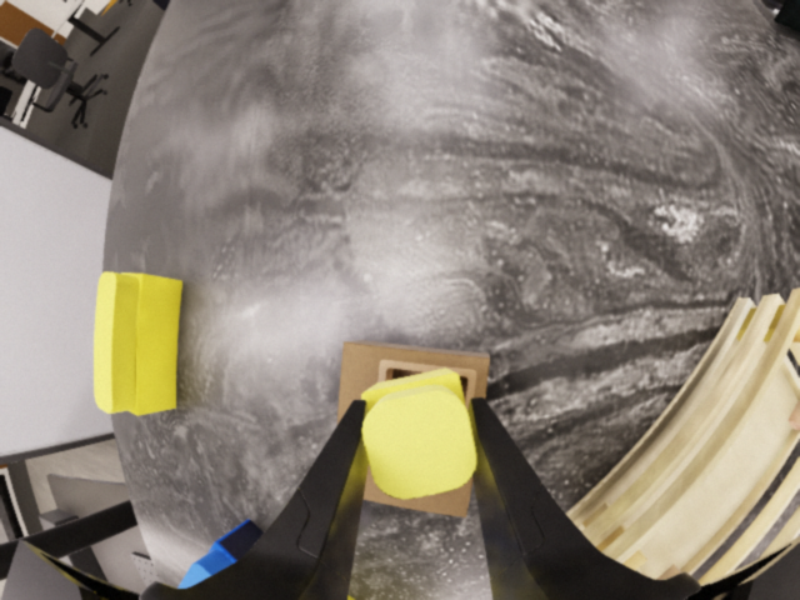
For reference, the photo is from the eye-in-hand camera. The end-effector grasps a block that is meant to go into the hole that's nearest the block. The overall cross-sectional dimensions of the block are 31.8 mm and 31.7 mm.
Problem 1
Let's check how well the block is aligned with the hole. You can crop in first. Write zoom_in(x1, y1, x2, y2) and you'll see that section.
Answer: zoom_in(330, 290, 530, 490)
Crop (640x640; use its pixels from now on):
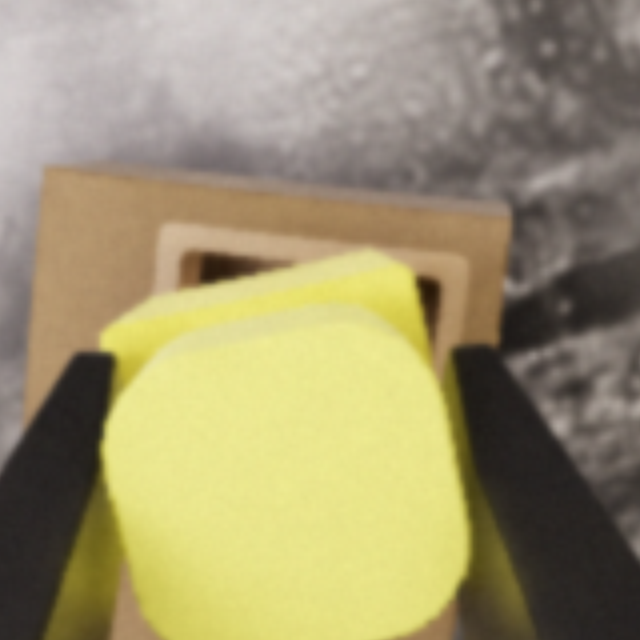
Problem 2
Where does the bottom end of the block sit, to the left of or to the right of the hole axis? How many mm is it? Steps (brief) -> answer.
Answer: Leading end at x=286, y=389, hole at x=296, y=392
Gap along the axis ≈ 6.4 mm
Pushed straight in, it lands at x=295, y=378
Its miss has a component of 1.1 px to the left
Scale that way ≈ 7.19 px/mm
Offset = 1.1 / 7.19 = 0.2 mm
Answer: 0.2 mm left
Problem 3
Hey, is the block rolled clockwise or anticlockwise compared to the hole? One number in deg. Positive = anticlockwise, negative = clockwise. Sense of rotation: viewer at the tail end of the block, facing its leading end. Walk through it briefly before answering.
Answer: Across its leading end, its midline runs from x=169, y=413 to x=404, y=362
Matched to the hole, that would run from x=167, y=375 to x=406, y=400
So it's rolled about 19° anticlockwise
Answer: 19
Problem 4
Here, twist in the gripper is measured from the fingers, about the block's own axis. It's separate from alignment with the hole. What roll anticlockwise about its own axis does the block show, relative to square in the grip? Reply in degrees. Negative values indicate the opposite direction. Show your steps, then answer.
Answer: Across its leading end, its midline runs from x=169, y=413 to x=404, y=362
Square in the fingers, that would run from x=166, y=390 to x=406, y=385
So it's rolled about 11° anticlockwise
Answer: 11
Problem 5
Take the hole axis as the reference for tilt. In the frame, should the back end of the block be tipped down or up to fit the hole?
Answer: down
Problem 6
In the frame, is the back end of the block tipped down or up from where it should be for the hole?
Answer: up
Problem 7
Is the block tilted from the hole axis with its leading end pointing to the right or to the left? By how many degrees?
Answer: 10° left
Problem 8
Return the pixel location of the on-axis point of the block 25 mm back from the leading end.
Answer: x=287, y=426
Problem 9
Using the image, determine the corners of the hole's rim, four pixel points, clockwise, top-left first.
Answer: x=181, y=247, x=443, y=278, x=410, y=531, x=158, y=492
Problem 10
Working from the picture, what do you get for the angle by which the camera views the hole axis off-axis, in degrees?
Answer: 17
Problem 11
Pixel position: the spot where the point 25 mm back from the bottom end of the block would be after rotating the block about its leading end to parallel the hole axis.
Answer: x=246, y=441
